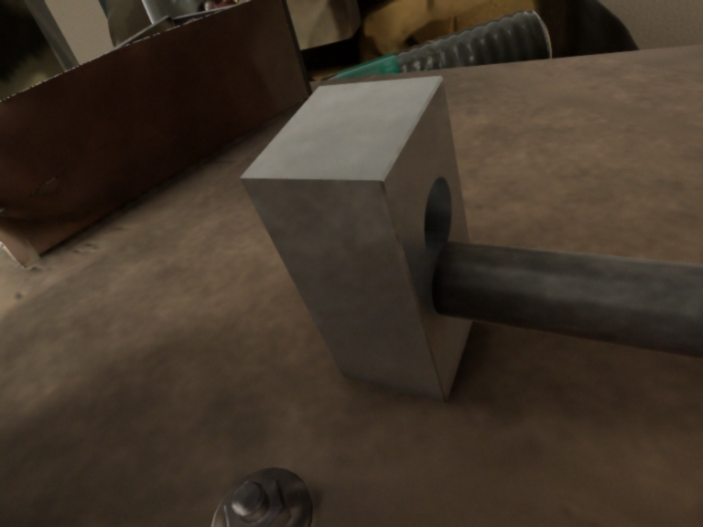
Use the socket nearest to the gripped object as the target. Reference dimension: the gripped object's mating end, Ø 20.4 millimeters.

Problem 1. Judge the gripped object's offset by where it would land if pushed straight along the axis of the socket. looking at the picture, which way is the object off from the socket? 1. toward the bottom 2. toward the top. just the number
1
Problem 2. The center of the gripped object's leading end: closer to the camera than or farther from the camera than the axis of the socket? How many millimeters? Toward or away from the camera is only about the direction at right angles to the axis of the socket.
6.5 mm farther
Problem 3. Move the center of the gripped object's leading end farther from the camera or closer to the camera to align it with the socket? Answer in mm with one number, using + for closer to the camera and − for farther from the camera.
6.5
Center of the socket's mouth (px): (438, 218)
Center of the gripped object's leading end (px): (444, 277)
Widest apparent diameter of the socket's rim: 83 px
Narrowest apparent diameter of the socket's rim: 27 px
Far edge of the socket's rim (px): (451, 221)
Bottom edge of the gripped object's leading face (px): (440, 315)
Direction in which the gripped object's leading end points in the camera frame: [-0.87, -0.12, 0.48]
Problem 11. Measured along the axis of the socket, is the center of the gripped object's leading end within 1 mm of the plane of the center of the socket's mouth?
Yes
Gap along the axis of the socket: 0.8 mm
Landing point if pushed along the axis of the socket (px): (441, 277)
